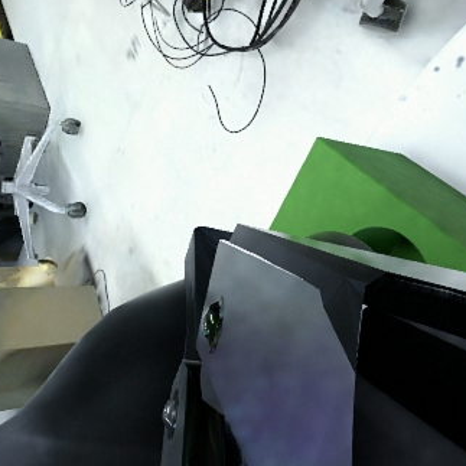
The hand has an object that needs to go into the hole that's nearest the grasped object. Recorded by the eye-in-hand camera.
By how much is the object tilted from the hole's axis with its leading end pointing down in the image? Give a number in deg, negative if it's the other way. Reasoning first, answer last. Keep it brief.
Leading end at [337, 288]
50 mm back along its center line: [212, 361]
If it were straight, that would be at [179, 300]
The difference has a component of 61.1 px down in the image
At about 5.33 px/mm, that's 61.1 / 5.33 = 11.5 mm
Its rear end leans asin(11.5 / 50) = 13° that way, so its leading end points up in the image
Final answer: -13
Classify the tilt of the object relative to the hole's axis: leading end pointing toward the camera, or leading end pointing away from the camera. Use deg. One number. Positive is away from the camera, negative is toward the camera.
9
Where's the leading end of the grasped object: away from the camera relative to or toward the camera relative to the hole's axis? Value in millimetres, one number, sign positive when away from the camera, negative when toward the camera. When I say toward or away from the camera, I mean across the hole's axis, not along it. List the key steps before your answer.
Leading end at [337, 288], hole at [377, 283]
Gap along the axis ≈ 18.2 mm
Pushed straight in, it lands at [378, 285]
Its miss has a component of 1.0 px toward the camera
Scale that way ≈ 3.0 px/mm
Offset = 1.0 / 3.0 = 0.3 mm
Final answer: -0.3
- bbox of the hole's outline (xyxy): [331, 226, 432, 344]
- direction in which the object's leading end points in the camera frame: [0.67, -0.10, 0.74]
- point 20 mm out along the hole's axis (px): [332, 287]
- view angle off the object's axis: 33 degrees
